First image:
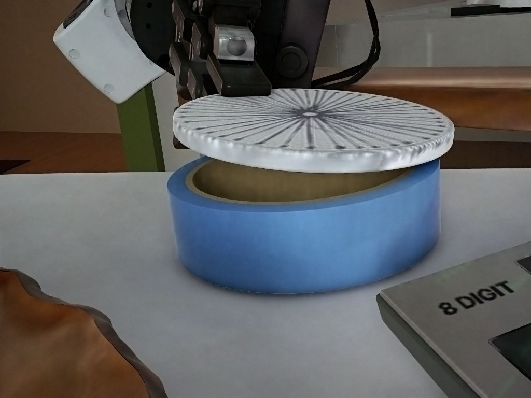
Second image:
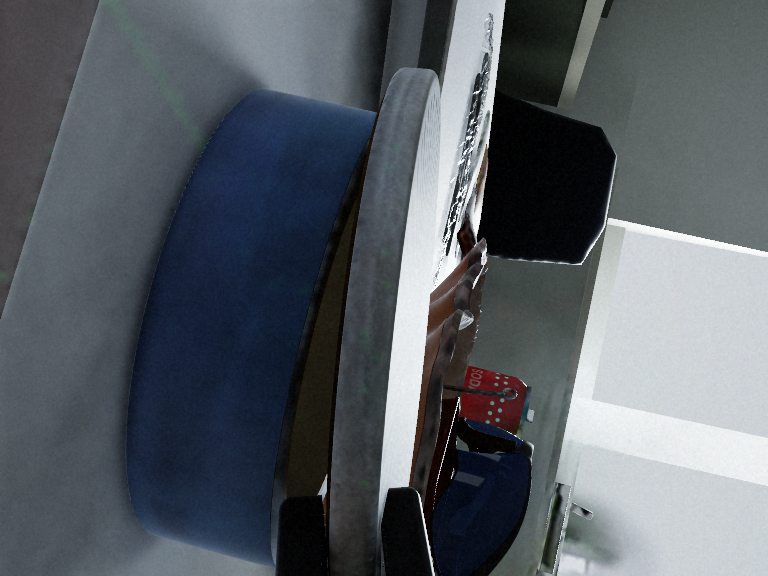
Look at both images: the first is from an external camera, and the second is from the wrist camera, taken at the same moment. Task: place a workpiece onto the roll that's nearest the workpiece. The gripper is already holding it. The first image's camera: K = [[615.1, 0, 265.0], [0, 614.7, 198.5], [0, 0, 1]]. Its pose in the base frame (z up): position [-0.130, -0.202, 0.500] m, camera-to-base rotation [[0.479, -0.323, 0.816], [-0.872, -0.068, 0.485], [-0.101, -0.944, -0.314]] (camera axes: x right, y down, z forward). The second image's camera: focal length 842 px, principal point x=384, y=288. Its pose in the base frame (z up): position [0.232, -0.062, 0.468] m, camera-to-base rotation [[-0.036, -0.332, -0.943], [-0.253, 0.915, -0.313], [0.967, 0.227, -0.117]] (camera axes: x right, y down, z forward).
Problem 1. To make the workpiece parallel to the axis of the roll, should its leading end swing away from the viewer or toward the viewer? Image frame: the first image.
toward
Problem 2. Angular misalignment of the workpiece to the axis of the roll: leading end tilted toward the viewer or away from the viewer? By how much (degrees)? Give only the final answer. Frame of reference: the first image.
2° away
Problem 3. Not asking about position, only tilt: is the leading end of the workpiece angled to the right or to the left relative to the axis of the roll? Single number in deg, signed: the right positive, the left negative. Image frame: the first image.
-7
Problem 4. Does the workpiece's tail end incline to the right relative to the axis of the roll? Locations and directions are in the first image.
yes
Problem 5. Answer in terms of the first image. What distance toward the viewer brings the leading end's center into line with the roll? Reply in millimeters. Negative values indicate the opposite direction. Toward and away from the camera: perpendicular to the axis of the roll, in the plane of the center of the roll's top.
+16
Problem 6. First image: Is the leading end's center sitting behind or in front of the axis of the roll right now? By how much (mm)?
16 mm behind
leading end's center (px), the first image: x=311, y=133
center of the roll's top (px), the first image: x=301, y=165
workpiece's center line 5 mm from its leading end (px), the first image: x=311, y=120
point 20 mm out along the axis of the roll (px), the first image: x=296, y=110
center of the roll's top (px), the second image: x=344, y=341
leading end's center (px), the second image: x=373, y=341
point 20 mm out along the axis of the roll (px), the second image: x=436, y=363
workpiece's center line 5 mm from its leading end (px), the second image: x=399, y=344
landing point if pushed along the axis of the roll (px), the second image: x=334, y=331
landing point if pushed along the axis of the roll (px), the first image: x=312, y=153
